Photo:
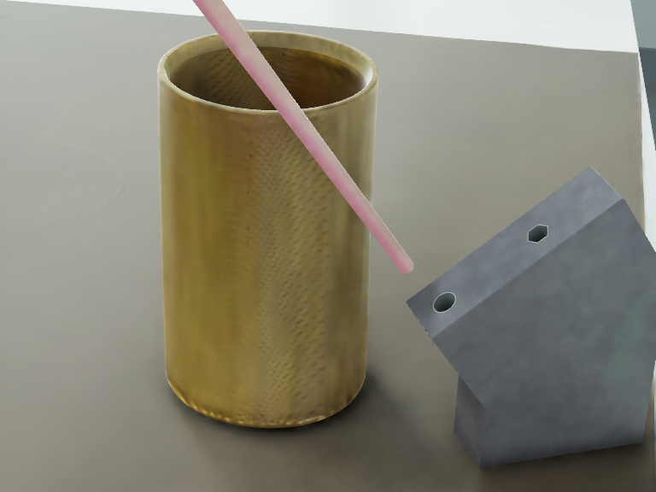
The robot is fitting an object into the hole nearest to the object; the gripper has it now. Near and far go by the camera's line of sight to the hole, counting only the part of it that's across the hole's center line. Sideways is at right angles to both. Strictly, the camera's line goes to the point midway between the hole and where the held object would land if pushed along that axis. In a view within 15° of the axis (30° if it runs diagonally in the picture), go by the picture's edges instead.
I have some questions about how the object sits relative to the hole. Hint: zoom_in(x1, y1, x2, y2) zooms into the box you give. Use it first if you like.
zoom_in(360, 210, 510, 360)
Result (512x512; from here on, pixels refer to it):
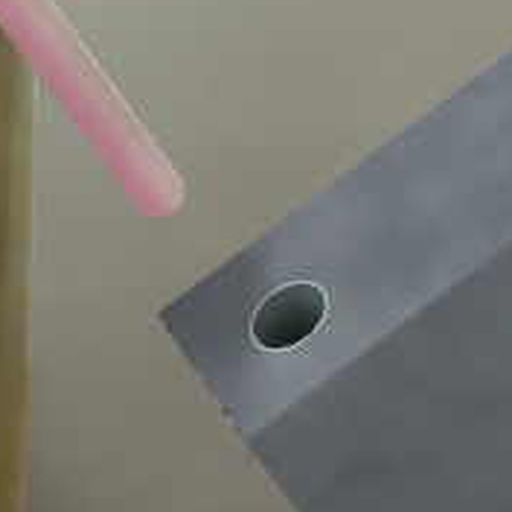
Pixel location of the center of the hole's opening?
[288, 315]
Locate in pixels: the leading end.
[166, 202]
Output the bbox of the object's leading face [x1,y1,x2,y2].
[143, 182, 189, 223]
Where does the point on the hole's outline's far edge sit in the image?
[272, 294]
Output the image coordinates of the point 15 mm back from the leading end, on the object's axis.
[96, 107]
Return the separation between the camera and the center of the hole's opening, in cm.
54.1 cm
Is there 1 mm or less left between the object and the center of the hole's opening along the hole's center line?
no
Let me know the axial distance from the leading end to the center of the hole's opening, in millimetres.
22.9
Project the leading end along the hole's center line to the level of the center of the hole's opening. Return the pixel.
[269, 339]
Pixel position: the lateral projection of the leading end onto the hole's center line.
[186, 178]
